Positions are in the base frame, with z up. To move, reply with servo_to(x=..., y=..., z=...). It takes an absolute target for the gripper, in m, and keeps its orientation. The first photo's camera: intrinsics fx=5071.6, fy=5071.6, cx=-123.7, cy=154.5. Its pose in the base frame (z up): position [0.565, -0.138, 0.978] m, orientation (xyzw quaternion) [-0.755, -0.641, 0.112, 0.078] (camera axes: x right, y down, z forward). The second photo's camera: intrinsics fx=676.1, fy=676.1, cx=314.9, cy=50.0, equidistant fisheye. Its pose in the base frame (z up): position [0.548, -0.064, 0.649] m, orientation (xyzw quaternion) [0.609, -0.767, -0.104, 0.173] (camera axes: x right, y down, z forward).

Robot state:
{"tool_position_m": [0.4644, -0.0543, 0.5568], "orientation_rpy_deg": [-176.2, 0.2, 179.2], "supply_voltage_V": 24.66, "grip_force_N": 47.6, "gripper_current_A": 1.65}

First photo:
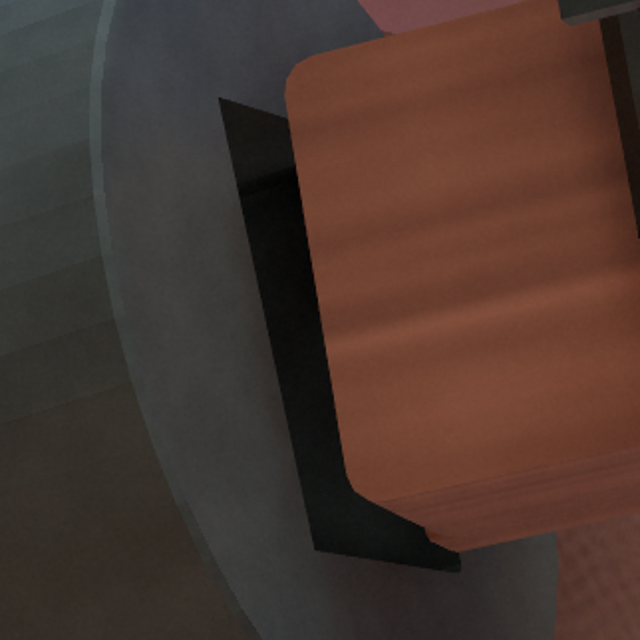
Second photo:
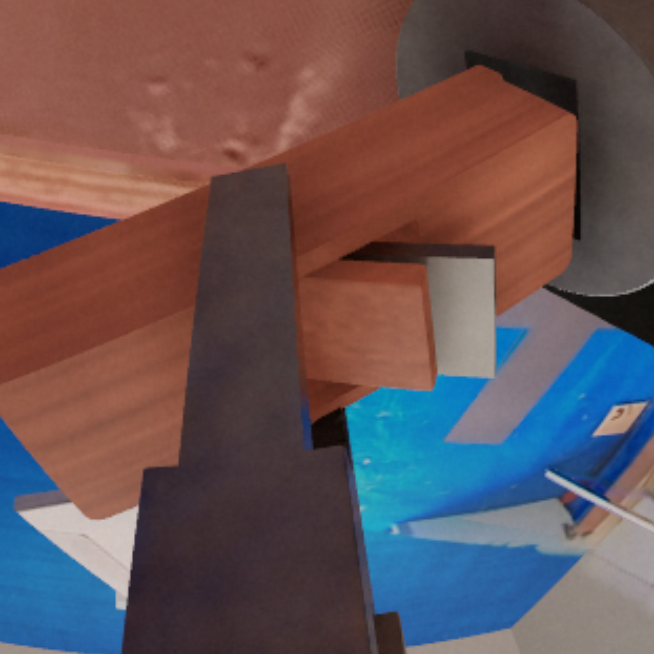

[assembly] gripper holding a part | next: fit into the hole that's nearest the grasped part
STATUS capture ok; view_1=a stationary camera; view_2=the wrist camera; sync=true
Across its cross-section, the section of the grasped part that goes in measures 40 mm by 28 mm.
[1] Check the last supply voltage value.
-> 24.66 V
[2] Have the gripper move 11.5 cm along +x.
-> servo_to(x=0.5794, y=-0.0543, z=0.5568)
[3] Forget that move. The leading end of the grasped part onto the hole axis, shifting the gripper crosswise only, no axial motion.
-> servo_to(x=0.4648, y=-0.0522, z=0.5529)
